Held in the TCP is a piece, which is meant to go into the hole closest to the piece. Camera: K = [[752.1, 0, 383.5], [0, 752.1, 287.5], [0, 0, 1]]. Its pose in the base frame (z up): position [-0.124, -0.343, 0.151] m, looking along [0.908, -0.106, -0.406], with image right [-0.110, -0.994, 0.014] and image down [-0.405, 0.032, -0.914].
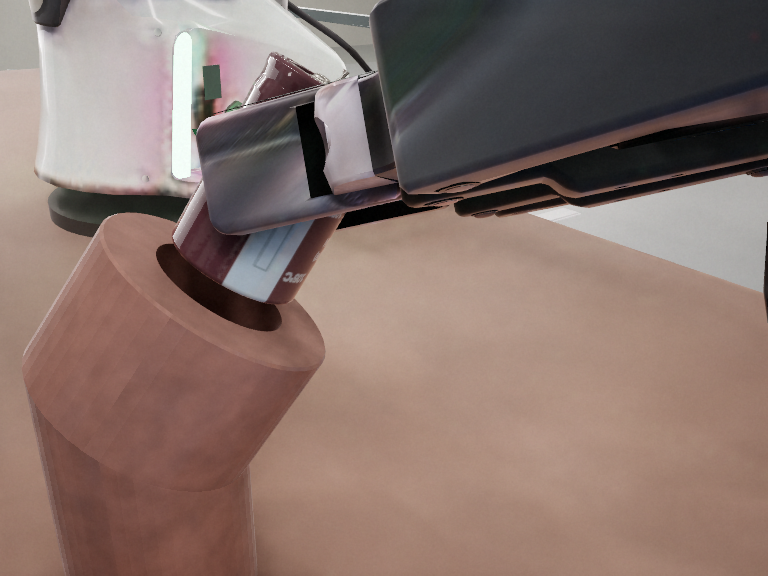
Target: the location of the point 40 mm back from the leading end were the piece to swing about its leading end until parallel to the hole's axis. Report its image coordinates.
(332, 117)
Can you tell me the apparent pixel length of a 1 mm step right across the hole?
4.5
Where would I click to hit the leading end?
(232, 268)
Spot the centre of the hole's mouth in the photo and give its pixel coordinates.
(221, 286)
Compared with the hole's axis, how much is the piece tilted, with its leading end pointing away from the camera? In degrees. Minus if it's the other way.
-1
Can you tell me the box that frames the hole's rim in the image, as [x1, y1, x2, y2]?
[155, 243, 281, 331]
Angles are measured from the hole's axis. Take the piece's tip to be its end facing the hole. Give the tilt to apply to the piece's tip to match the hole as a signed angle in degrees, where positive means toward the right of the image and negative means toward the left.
-3°
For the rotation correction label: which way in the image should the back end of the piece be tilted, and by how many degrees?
Right, 3°
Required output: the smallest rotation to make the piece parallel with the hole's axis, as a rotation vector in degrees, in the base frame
[3, -1, -1]
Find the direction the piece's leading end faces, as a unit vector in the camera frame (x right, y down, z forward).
[-0.52, 0.82, 0.22]
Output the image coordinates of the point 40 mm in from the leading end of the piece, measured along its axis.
(323, 110)
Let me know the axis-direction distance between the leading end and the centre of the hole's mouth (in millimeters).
5.1 mm
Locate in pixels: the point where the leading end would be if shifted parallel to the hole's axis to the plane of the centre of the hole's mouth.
(220, 286)
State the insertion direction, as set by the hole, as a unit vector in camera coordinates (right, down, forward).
[-0.57, 0.79, 0.22]
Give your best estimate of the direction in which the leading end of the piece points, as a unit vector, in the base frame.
[-0.07, 0.52, -0.85]
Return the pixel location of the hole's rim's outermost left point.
(158, 246)
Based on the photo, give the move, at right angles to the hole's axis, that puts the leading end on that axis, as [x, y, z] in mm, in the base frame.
[0.0, -0.1, -0.1]
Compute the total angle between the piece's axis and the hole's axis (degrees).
4°
